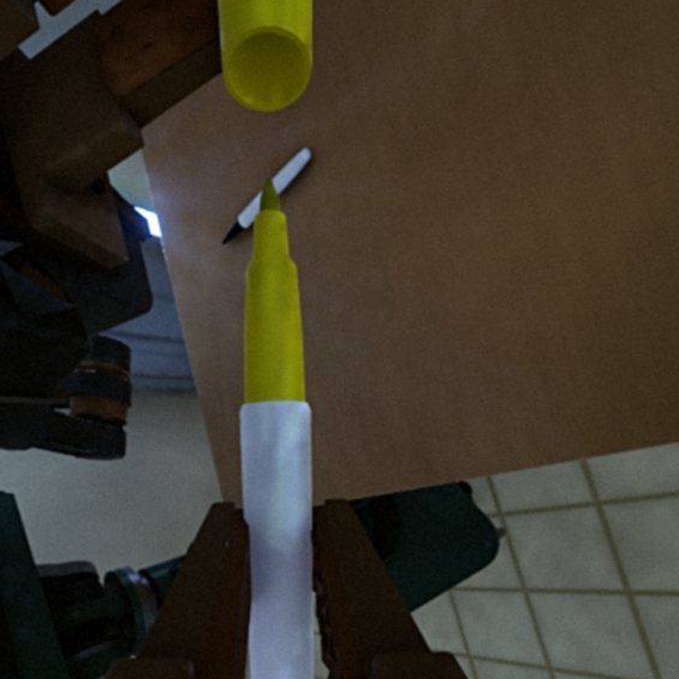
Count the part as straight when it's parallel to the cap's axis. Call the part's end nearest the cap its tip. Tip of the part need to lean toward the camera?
Yes

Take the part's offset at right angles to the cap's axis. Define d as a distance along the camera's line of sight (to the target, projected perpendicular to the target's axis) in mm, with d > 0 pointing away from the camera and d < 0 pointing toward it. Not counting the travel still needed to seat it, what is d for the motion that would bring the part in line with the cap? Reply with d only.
-3
